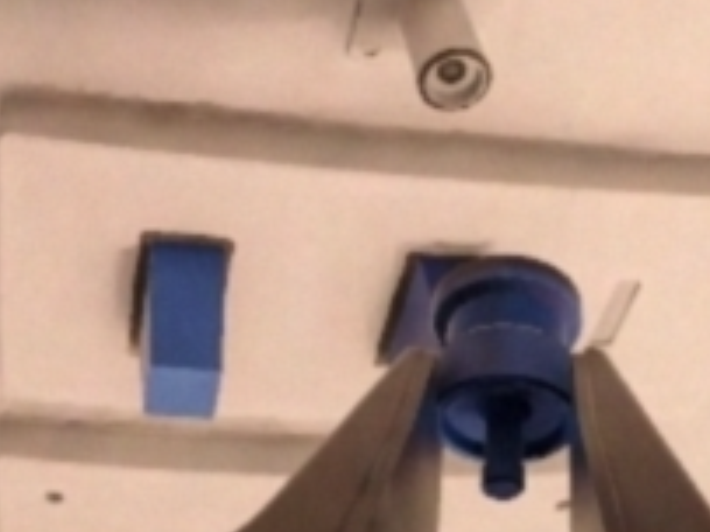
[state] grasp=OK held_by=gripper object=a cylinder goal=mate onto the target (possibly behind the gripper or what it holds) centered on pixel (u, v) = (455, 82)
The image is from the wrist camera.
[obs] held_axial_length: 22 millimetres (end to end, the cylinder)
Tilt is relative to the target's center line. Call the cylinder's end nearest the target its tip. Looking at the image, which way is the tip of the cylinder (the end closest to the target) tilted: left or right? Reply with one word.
right
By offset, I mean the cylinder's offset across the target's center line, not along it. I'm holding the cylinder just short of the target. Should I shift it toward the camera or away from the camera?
I should shift it toward the camera.
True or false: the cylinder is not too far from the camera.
False
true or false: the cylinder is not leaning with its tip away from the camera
false
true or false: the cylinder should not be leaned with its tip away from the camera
true
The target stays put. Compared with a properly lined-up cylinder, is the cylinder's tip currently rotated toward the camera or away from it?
The tip is rotated 4° away from the camera.
